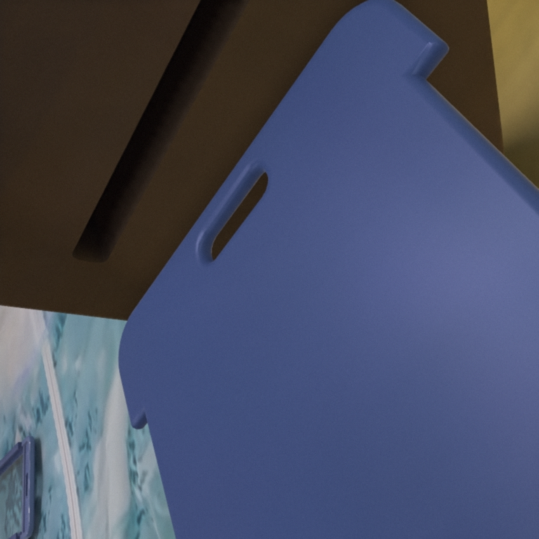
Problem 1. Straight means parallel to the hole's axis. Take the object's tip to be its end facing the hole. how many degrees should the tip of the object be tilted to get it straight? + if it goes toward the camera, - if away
+2°
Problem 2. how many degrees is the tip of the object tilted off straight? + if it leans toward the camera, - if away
-2°
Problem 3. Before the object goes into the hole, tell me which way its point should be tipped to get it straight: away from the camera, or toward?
Toward
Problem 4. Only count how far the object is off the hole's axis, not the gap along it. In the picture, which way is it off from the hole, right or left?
right
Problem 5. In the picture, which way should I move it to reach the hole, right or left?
left
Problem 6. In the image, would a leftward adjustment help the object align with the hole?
Yes
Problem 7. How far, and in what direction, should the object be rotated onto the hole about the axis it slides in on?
4 degrees counterclockwise
